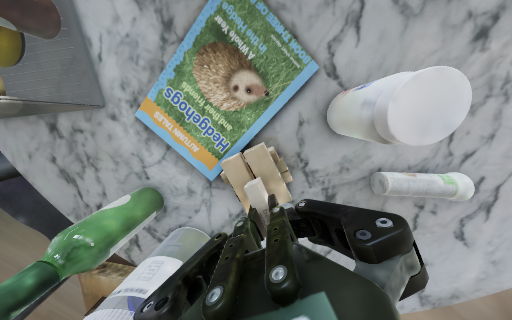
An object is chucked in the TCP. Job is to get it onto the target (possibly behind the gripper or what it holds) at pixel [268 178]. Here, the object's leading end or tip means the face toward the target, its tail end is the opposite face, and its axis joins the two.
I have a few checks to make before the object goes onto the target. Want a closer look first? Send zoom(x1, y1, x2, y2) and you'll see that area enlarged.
zoom(200, 120, 360, 280)
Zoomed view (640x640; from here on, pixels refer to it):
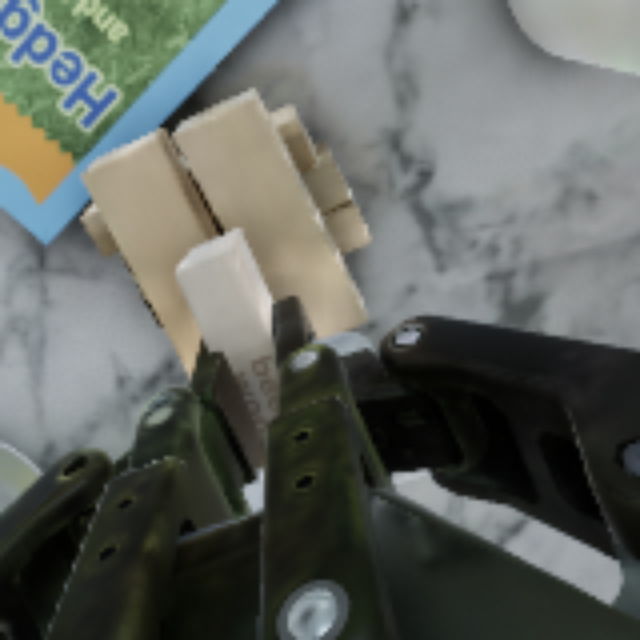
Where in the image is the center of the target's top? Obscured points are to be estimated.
x=273, y=232
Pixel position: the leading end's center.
x=271, y=363
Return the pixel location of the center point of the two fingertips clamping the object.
x=264, y=346
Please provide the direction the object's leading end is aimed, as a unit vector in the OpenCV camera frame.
[0.12, -0.05, 0.99]
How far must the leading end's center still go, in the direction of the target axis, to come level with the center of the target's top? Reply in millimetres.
Hard to tell at this size: about 8 to 26 mm. A closer look would help.
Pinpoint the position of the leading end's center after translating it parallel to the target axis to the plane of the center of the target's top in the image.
x=270, y=330
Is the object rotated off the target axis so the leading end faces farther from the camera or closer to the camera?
farther
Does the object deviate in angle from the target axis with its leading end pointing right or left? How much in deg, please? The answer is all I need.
3° right
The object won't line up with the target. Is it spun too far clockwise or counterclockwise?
It's spun 2° too far clockwise.
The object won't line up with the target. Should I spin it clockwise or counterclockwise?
Spin it 2° counterclockwise.
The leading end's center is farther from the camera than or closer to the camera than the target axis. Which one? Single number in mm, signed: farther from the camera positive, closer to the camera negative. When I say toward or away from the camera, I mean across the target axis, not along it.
31.3
